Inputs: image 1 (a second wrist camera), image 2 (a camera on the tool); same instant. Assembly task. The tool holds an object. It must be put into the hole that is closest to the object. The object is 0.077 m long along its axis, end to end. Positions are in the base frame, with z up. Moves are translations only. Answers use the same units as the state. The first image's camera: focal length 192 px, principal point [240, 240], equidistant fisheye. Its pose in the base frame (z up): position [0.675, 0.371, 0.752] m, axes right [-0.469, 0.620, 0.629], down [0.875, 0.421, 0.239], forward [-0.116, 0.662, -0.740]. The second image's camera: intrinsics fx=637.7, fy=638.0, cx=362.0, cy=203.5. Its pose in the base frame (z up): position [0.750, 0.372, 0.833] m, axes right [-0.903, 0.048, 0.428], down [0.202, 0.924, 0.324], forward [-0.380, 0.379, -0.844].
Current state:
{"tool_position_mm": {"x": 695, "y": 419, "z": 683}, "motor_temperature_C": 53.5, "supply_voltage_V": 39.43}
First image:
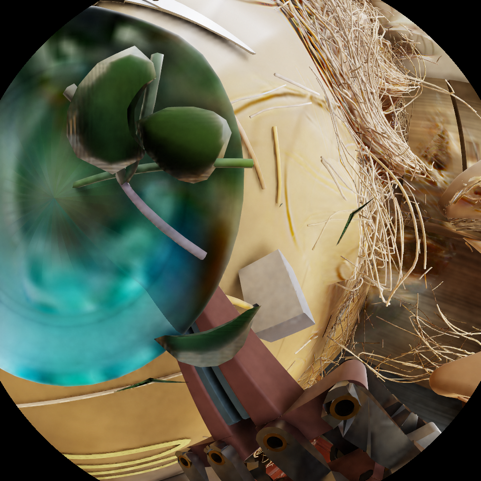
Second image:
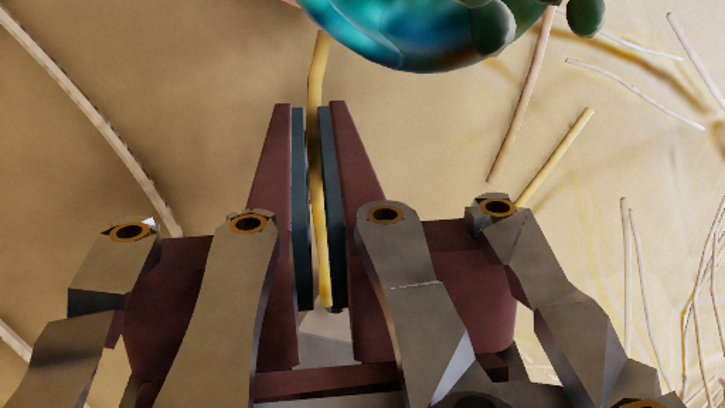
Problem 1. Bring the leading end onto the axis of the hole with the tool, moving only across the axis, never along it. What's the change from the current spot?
{"x": -2, "y": 0, "z": 2}
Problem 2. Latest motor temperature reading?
53.5 C
